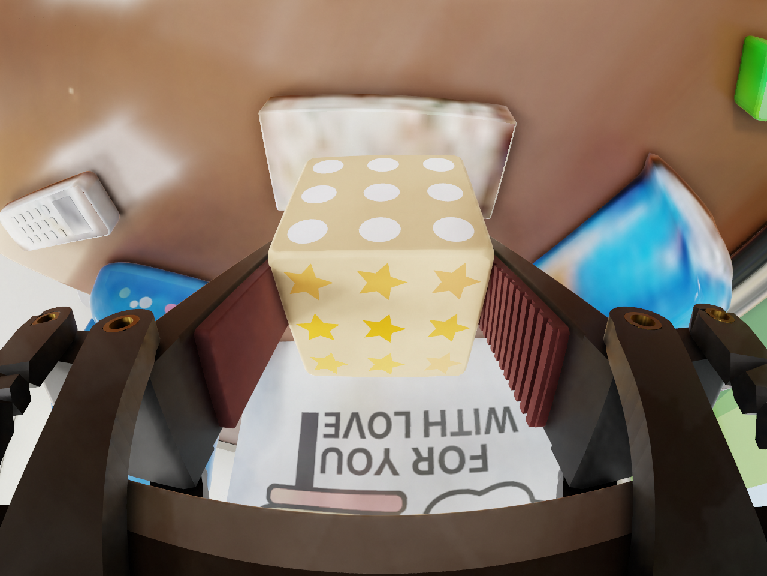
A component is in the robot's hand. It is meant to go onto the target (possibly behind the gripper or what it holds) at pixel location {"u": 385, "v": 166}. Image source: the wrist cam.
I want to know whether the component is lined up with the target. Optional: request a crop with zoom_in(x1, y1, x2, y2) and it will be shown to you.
zoom_in(230, 0, 670, 440)
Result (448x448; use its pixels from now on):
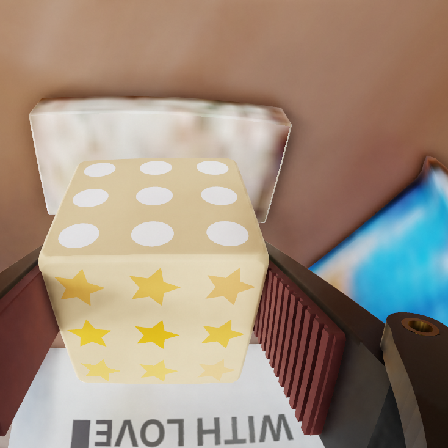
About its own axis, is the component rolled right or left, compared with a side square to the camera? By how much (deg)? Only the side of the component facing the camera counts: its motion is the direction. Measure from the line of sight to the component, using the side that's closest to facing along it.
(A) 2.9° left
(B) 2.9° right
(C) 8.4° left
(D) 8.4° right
A
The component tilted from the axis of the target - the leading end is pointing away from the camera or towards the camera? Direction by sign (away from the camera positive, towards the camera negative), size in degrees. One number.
6.0
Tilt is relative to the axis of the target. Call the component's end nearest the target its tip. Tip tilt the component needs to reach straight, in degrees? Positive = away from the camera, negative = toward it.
-6.0°
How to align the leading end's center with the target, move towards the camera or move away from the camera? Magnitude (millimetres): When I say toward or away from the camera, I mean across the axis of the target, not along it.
0 mm
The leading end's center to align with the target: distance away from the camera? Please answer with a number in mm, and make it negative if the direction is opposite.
0
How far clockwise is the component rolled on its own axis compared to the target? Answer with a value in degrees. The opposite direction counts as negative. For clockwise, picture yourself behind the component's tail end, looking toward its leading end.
-3.4
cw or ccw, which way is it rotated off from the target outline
ccw
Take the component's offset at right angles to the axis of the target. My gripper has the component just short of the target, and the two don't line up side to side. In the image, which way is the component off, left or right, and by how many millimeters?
Right, 1 mm
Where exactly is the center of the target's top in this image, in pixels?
(158, 169)
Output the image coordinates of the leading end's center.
(158, 221)
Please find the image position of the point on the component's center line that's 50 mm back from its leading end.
(155, 318)
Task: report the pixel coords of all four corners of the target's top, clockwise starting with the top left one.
(27, 113), (293, 124), (266, 224), (47, 215)
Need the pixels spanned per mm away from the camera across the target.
1.8
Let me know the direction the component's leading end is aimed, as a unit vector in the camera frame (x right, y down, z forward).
[0.02, -0.71, 0.71]
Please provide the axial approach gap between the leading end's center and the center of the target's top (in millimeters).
38 mm
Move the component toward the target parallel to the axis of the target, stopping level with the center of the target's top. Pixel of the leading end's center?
(160, 170)
